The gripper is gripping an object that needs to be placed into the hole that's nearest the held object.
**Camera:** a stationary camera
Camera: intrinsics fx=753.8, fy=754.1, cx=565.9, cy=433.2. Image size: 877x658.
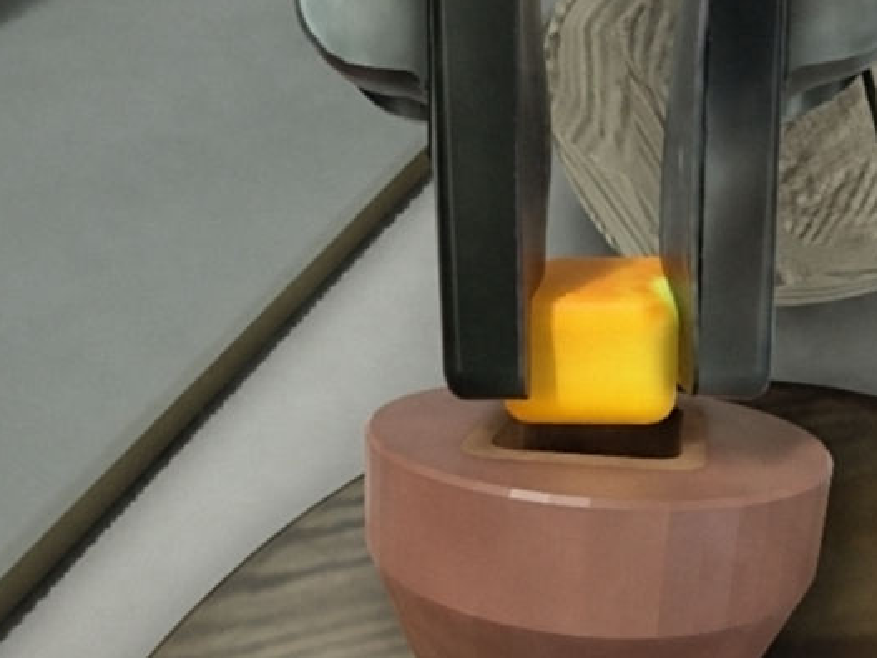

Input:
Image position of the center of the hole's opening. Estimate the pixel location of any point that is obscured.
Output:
[597, 424]

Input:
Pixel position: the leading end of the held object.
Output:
[600, 390]

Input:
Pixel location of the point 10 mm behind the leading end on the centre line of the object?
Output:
[601, 297]

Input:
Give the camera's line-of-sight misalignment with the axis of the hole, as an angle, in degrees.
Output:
76

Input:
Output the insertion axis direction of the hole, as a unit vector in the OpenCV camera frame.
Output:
[-0.06, 0.96, 0.26]

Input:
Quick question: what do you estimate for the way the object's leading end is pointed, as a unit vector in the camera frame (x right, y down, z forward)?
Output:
[0.02, 0.90, 0.43]

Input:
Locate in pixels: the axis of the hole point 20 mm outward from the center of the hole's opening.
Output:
[612, 228]

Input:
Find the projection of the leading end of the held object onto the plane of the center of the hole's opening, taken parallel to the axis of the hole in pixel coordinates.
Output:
[598, 424]

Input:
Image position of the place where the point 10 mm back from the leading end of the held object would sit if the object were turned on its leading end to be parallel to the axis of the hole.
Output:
[608, 294]

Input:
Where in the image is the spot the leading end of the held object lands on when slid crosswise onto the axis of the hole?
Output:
[600, 390]

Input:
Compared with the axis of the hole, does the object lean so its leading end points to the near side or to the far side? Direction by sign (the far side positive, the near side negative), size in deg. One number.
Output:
11

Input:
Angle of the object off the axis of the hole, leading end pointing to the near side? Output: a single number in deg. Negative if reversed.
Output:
-11

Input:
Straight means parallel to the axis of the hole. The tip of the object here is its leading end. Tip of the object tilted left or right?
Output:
Right

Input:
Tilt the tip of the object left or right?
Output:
Left

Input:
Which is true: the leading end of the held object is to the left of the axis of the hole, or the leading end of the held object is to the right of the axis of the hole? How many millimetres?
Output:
0 mm

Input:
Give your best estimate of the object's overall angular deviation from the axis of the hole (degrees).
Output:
12
